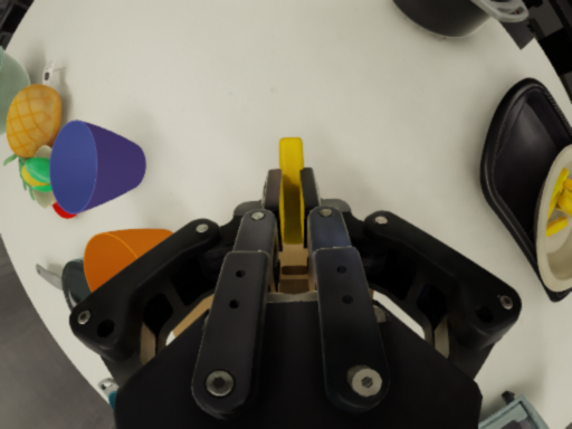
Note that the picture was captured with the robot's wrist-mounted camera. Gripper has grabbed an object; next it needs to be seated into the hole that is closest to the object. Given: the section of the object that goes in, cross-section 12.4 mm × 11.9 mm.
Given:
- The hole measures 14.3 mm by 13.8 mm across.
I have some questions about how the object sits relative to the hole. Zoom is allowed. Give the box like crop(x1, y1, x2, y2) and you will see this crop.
crop(210, 150, 390, 330)
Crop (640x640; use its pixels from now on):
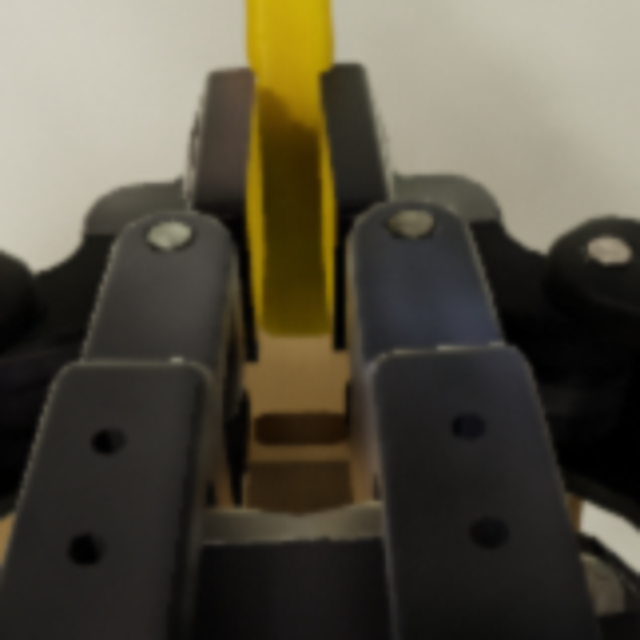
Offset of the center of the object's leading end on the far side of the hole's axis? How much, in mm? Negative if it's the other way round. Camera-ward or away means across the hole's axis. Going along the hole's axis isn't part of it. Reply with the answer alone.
0.3
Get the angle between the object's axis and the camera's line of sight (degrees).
73
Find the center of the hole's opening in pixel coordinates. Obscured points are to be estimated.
(301, 428)
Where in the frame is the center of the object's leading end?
(300, 330)
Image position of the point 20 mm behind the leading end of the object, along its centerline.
(295, 194)
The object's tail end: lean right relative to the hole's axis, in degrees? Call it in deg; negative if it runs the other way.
-1
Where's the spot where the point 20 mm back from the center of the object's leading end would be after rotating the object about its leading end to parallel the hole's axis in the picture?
(298, 194)
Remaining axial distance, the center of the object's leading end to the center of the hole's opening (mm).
15.2 mm
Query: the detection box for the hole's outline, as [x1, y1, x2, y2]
[253, 411, 350, 446]
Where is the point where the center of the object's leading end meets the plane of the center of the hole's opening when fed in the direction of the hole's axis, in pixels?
(301, 427)
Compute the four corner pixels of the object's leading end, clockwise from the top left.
(267, 320), (338, 319), (336, 341), (259, 342)
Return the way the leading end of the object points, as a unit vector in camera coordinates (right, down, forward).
[0.04, 0.98, 0.18]
